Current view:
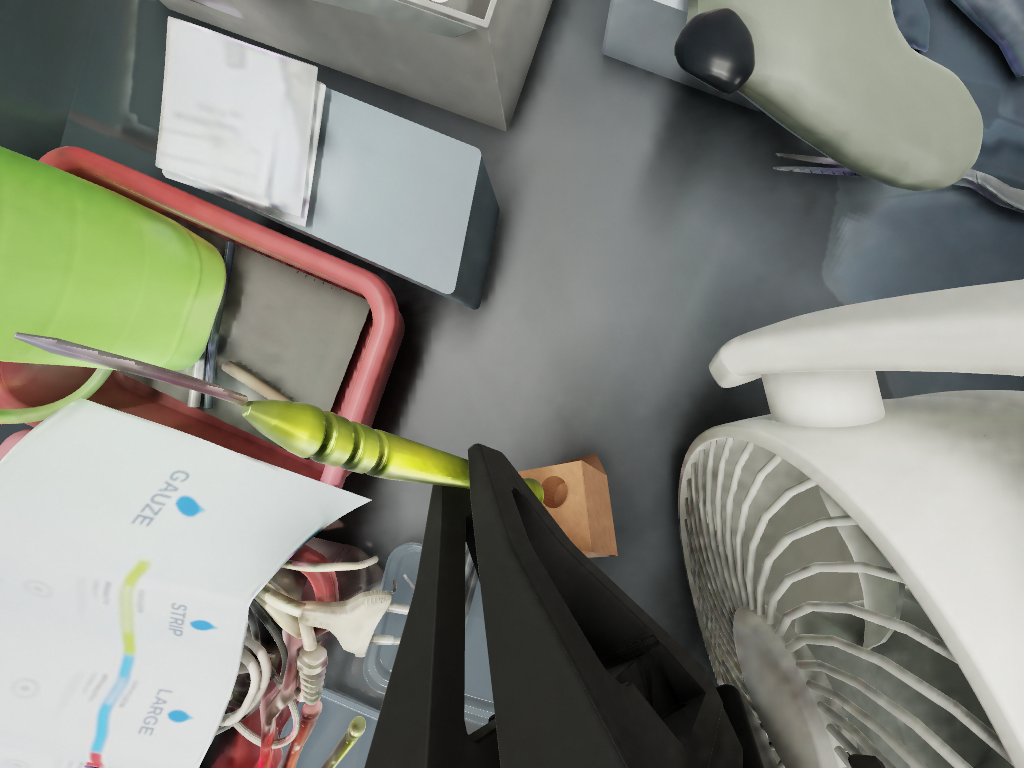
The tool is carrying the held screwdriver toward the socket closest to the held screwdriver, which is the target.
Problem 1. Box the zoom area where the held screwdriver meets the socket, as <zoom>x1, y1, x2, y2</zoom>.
<zoom>510, 450, 610, 550</zoom>
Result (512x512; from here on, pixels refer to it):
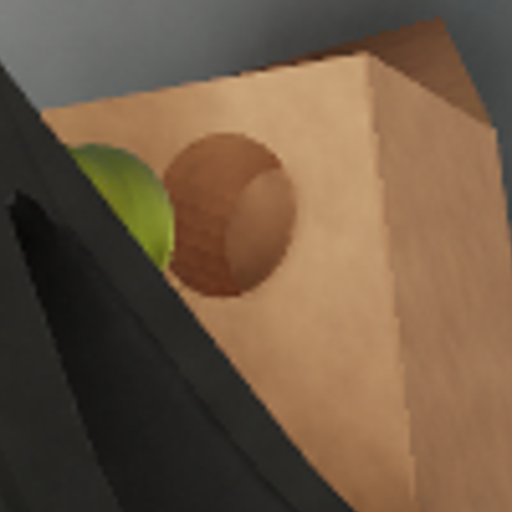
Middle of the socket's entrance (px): (222, 214)
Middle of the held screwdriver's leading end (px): (114, 234)
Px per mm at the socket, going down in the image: 13.9
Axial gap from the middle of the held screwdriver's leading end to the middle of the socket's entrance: 12 mm
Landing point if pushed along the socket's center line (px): (187, 259)
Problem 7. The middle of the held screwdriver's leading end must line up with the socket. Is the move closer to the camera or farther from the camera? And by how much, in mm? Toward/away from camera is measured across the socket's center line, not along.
2 mm closer
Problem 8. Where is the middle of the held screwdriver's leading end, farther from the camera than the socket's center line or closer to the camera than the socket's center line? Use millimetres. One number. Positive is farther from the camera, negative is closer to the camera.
2
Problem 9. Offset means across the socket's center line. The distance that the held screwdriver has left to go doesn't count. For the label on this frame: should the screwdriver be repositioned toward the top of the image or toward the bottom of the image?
Top
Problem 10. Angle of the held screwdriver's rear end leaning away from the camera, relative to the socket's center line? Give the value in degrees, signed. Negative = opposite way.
0
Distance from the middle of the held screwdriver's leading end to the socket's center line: 4 mm
